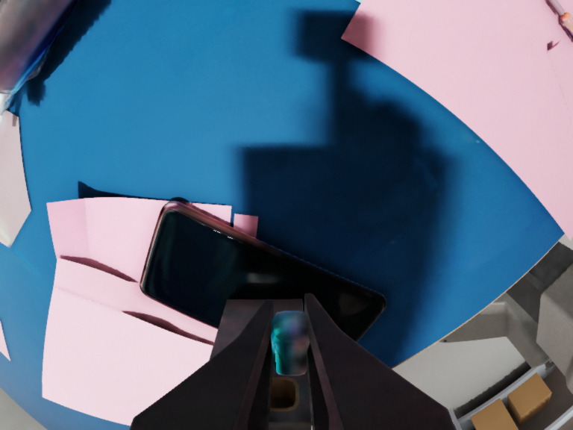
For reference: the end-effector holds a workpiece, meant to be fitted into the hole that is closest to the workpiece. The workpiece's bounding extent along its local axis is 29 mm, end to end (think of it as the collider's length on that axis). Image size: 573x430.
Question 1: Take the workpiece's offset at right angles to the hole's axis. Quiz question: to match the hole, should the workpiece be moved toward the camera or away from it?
Toward it
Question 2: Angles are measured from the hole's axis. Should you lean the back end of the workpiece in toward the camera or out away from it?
away
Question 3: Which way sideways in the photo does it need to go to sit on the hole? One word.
left
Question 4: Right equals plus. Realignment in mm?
-6.2 mm
